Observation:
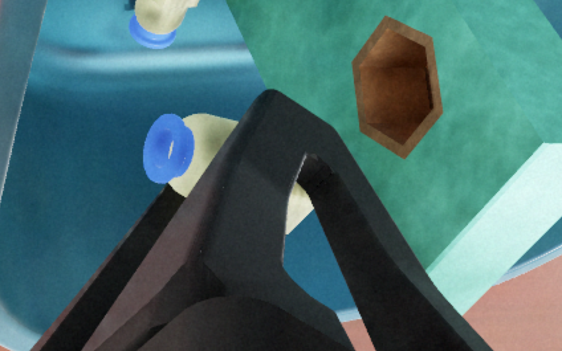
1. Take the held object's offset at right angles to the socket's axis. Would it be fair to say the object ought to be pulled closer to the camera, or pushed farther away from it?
pulled
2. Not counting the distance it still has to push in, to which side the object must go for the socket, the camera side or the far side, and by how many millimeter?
To the camera side, 3.7 mm.
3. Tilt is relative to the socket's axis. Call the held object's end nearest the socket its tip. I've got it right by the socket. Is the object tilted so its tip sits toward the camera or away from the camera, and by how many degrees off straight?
Tip away from the camera, 3°
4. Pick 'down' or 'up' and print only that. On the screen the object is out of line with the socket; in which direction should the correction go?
up
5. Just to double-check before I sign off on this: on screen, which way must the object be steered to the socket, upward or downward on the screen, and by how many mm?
Upward, 14.9 mm
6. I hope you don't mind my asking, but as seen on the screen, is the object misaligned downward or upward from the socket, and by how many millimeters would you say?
Downward, 14.9 mm
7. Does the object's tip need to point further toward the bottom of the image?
No
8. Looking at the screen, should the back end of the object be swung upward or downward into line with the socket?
downward
